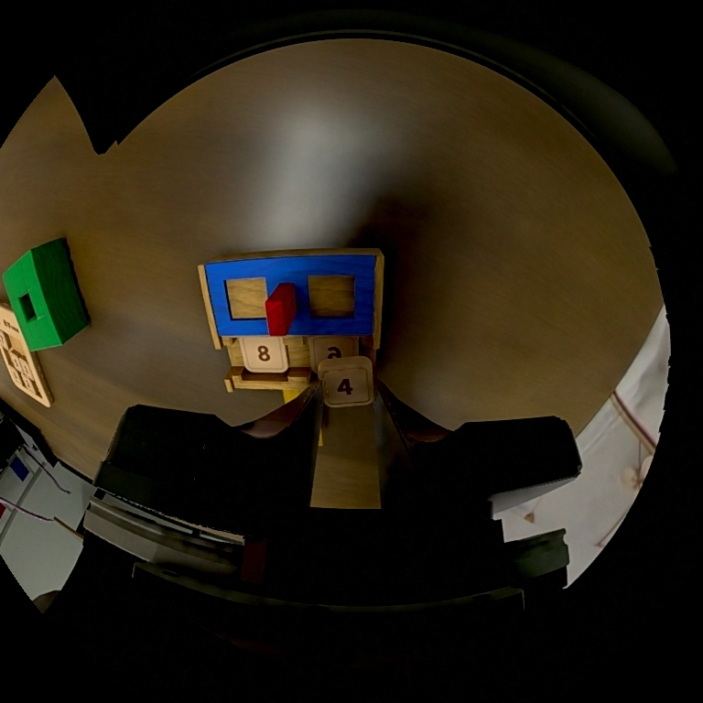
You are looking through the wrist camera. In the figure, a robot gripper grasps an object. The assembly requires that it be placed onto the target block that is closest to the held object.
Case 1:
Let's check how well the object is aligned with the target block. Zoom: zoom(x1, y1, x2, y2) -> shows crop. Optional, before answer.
zoom(300, 300, 430, 430)
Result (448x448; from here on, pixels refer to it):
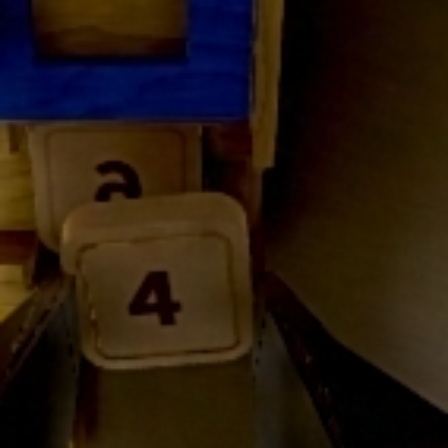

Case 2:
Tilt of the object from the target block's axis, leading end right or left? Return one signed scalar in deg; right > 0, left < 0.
1

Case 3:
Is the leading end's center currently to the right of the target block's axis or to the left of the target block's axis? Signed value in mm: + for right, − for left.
7.9

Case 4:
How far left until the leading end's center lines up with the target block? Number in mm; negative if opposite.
7.9

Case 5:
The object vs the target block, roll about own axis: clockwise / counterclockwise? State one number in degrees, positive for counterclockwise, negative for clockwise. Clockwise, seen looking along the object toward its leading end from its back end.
7

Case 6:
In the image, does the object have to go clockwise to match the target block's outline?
Yes.

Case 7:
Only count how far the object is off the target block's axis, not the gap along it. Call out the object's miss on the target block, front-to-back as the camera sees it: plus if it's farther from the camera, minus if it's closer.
+6.7 mm

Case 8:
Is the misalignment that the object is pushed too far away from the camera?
Yes

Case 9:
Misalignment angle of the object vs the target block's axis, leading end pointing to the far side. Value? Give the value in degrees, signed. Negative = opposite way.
0
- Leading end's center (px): [161, 269]
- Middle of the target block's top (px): [116, 188]
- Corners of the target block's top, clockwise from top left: [24, 113], [203, 112], [201, 258], [38, 258]
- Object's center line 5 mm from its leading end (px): [160, 289]
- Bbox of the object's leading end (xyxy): [58, 186, 256, 343]
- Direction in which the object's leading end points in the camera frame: [0.01, -0.52, 0.86]
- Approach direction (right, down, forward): [0.00, -0.52, 0.86]

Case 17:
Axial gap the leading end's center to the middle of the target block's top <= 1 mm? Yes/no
No
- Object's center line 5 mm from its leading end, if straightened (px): [161, 289]
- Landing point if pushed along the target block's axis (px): [162, 225]
